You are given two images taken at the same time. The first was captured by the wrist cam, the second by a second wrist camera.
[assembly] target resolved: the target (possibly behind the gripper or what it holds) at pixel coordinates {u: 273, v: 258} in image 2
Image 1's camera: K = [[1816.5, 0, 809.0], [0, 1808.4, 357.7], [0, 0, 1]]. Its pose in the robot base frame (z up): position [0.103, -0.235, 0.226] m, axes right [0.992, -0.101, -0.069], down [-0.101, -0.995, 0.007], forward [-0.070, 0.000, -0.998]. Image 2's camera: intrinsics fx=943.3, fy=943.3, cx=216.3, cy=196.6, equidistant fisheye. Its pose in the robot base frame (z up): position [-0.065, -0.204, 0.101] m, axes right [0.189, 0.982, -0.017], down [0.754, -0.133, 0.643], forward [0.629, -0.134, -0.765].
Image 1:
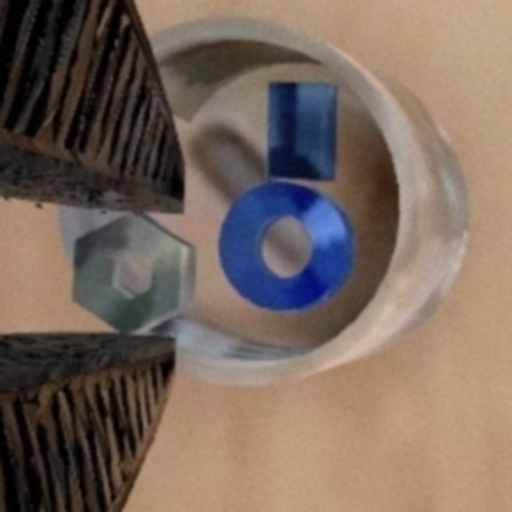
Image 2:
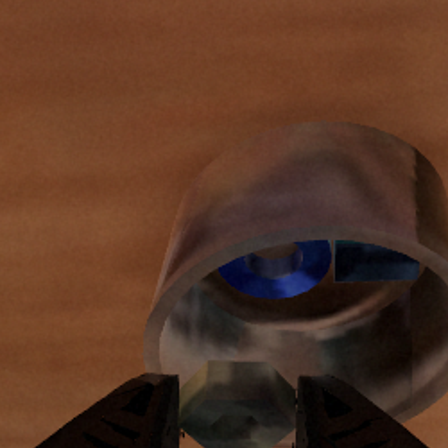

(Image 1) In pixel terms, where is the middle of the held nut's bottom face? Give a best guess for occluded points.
x=143, y=274
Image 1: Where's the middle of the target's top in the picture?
x=280, y=246
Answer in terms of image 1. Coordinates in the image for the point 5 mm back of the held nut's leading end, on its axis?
x=126, y=273
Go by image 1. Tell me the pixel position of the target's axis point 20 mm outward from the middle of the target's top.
x=216, y=236
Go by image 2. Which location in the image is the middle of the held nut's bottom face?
x=237, y=389
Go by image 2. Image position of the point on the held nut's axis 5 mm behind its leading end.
x=236, y=427
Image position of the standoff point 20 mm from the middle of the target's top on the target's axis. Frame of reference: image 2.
x=278, y=372
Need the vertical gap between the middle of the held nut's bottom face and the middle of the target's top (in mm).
26.7 mm
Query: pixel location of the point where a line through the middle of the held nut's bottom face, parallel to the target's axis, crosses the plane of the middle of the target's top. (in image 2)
x=238, y=231
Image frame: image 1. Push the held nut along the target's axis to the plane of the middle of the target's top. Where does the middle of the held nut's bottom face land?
x=237, y=282
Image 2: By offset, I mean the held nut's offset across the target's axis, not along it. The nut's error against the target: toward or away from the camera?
Toward
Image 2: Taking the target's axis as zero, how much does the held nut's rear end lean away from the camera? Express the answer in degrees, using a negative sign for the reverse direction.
4.9
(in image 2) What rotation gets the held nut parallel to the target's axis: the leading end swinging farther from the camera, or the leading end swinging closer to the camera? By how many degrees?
Farther, 4.9°
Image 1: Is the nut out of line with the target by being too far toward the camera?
No
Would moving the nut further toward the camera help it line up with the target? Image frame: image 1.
Yes
